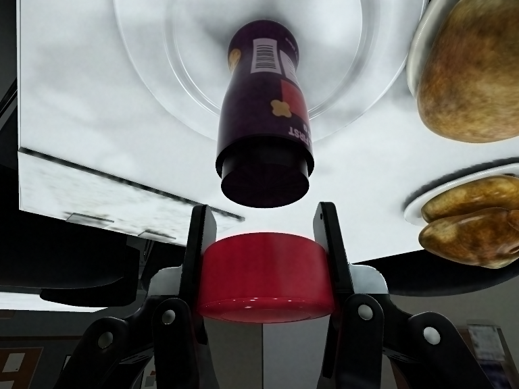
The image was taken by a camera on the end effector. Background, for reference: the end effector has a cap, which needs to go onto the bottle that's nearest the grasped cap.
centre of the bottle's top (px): (265, 189)
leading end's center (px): (264, 257)
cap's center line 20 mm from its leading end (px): (265, 310)
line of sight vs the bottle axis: 60 degrees
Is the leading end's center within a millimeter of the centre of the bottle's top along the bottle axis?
no
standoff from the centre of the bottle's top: 33 mm
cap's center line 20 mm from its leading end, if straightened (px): (265, 310)
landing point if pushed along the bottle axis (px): (263, 189)
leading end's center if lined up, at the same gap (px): (265, 257)
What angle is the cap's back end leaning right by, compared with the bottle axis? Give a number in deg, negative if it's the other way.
0
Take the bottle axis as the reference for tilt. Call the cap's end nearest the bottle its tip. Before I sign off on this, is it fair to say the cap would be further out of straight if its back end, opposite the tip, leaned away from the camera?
No
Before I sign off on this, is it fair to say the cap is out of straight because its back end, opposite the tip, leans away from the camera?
No
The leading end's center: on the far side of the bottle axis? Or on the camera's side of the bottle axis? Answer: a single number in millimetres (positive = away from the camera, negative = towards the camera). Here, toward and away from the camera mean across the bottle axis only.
0
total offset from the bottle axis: 1 mm
